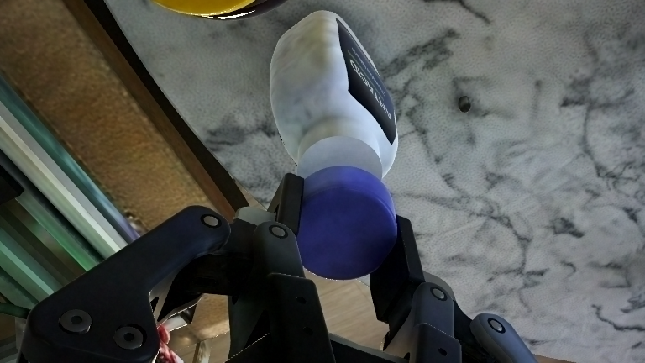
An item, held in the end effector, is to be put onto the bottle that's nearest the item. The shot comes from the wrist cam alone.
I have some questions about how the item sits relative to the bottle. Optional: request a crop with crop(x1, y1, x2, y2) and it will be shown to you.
crop(230, 90, 440, 300)
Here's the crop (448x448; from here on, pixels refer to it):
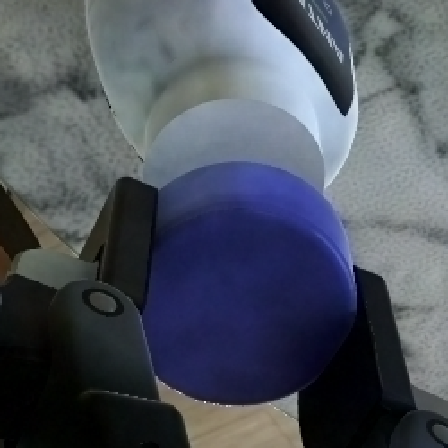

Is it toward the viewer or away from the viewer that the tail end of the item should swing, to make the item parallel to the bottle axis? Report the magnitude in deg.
6 degrees away

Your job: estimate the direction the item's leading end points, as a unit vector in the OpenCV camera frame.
[0.01, -0.46, 0.89]

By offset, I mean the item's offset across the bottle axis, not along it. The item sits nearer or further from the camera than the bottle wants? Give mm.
Further, 1.8 mm.

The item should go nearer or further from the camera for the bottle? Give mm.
Nearer, 1.8 mm.

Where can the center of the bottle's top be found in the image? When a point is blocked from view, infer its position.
(234, 180)

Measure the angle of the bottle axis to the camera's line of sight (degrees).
33

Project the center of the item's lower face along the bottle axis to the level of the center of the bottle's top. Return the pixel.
(232, 188)

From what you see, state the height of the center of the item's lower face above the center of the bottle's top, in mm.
24.2

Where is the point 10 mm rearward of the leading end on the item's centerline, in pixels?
(238, 295)

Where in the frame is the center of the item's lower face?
(237, 264)

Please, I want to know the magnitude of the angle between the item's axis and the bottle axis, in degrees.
6
